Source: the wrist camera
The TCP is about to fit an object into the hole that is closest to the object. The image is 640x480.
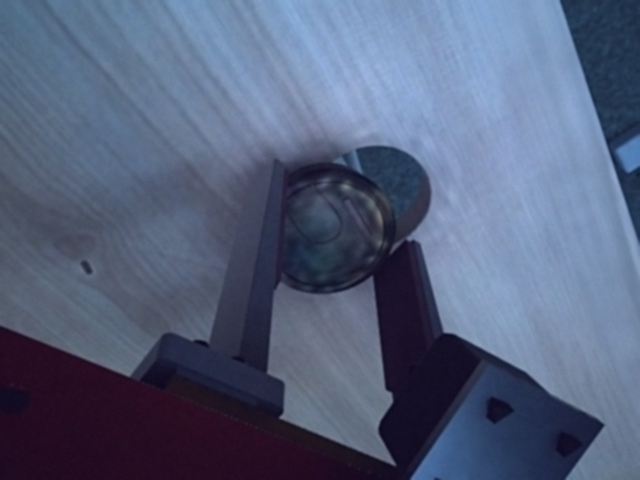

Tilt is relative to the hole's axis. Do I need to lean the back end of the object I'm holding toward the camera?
No.
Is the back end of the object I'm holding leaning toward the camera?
Yes.
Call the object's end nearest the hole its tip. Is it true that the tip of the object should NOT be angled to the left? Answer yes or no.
yes
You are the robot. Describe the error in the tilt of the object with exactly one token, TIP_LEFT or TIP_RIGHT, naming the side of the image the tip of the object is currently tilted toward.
TIP_LEFT
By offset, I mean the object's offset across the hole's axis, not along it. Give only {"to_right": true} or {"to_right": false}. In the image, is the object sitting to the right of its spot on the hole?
{"to_right": false}
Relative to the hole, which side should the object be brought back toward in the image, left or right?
Right
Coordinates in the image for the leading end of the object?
x=323, y=216
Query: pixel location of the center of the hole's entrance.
x=372, y=200
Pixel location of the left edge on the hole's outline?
x=314, y=214
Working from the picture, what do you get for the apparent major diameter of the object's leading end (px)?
115 px
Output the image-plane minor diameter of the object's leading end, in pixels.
103 px
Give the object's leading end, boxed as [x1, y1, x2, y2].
[265, 162, 379, 266]
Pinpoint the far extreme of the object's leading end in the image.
x=335, y=264
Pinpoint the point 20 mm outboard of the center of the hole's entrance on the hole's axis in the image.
x=380, y=229
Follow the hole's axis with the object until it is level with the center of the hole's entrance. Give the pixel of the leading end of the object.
x=321, y=207
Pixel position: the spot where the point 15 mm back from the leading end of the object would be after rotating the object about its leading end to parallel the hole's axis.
x=326, y=238
